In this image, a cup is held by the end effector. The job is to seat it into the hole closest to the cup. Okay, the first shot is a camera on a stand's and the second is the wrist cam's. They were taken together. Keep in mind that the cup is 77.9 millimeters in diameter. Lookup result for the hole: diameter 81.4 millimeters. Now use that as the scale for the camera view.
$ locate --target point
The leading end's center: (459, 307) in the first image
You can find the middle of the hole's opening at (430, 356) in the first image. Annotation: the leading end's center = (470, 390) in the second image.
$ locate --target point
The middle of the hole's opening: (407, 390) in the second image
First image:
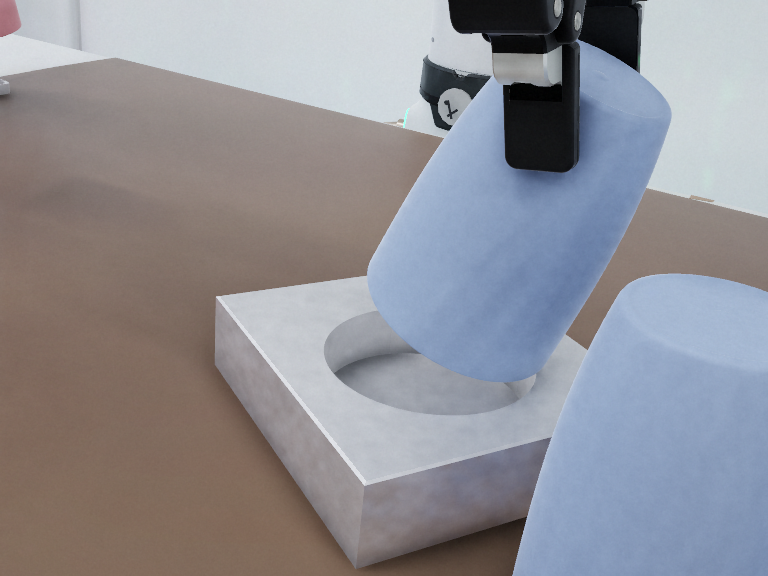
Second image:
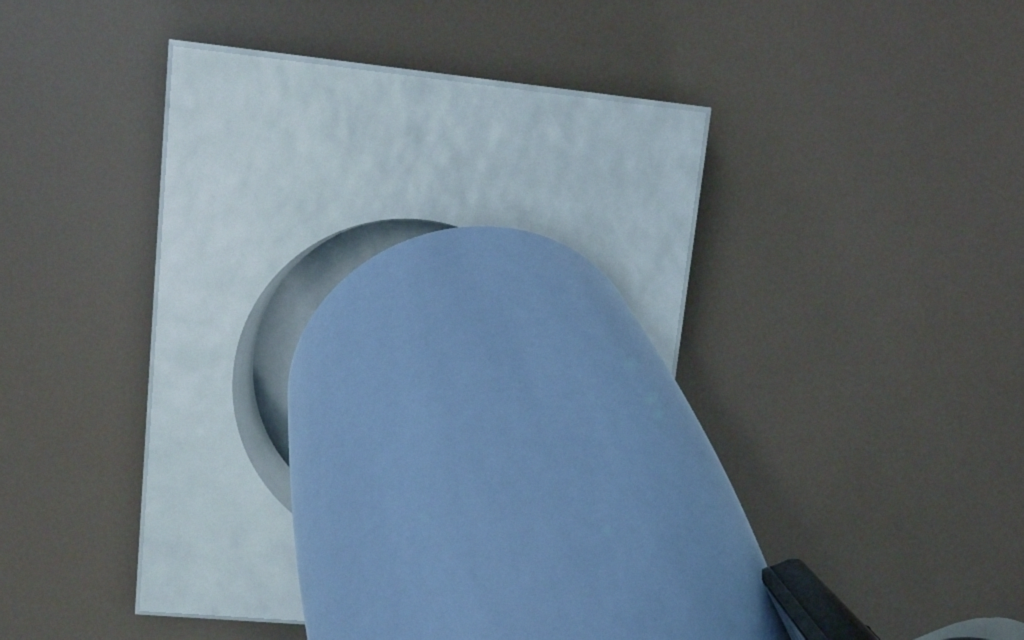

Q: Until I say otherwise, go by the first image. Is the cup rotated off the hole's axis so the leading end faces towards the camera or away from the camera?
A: Away

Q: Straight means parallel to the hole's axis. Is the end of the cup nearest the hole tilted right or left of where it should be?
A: left

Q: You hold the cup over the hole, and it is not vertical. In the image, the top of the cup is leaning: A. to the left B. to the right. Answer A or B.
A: B

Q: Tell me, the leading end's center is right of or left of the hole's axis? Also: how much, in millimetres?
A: Right, 8.7 mm

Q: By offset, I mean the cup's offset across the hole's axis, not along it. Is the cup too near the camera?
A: No

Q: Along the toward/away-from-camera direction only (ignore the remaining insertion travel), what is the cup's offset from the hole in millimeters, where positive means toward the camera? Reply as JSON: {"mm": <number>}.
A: {"mm": -12.0}
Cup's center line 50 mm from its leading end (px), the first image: (520, 207)
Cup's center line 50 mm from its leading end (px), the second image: (520, 547)
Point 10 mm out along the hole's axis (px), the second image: (405, 399)
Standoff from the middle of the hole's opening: 16.3 mm
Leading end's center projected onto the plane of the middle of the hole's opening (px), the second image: (468, 376)
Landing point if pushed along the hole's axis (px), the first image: (454, 344)
